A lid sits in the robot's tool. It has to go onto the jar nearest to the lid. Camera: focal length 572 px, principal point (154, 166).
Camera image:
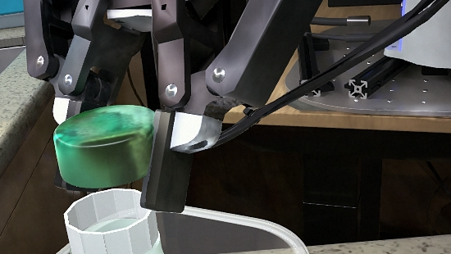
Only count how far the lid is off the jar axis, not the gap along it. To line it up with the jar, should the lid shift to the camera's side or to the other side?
the camera's side
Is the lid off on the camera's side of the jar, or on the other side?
the other side
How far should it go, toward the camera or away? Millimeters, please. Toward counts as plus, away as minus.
+7.1 mm
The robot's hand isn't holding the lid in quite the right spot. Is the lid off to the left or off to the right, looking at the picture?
It's off to the right.
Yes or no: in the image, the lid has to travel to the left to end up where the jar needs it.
Yes
